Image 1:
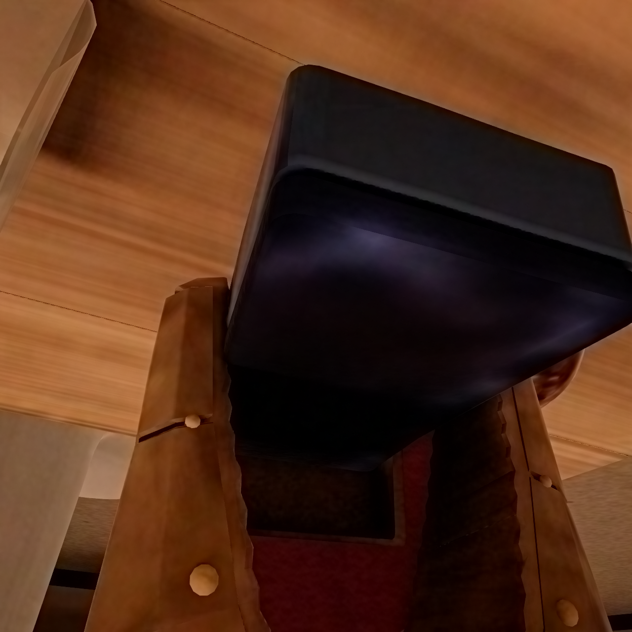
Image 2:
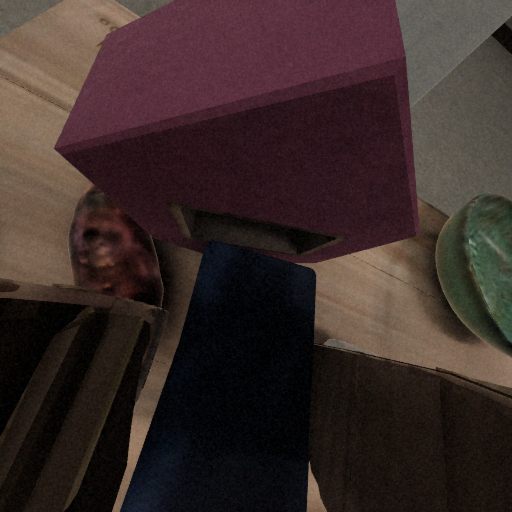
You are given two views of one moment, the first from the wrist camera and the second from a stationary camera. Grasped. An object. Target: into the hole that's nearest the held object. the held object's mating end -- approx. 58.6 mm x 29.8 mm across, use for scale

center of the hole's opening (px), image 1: [302, 479]
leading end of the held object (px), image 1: [290, 419]
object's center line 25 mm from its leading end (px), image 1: [309, 395]
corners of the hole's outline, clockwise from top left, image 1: [215, 423], [391, 440], [395, 539], [200, 524]
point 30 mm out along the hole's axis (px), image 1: [316, 448]
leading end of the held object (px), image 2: [258, 261]
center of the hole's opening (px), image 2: [256, 237]
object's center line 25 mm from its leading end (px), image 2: [249, 306]
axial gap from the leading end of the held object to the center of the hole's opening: 7.4 mm
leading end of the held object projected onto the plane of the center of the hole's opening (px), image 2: [259, 249]
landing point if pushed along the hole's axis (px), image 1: [287, 427]
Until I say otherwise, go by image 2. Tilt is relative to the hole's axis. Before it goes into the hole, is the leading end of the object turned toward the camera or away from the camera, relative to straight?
away
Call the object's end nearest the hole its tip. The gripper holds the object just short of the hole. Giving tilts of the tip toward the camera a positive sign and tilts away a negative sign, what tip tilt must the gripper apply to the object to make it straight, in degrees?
+7°
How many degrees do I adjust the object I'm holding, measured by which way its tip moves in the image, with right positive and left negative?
-6°
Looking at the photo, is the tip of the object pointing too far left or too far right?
It's pointing too far right.
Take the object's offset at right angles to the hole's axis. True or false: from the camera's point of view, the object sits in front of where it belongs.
False
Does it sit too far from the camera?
Yes.
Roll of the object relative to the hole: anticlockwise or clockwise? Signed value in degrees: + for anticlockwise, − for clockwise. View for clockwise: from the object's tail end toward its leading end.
0
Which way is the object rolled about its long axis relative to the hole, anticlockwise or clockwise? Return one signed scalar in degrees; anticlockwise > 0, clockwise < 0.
0
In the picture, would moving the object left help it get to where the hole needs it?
Yes
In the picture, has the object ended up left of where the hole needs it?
No
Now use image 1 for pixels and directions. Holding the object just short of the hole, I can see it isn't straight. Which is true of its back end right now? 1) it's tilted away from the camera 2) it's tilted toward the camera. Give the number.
2
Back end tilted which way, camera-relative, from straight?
Toward the camera.
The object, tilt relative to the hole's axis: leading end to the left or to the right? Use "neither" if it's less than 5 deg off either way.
left
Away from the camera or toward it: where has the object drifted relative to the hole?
Away from it
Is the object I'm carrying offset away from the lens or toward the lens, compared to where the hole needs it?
It's offset away from the lens.
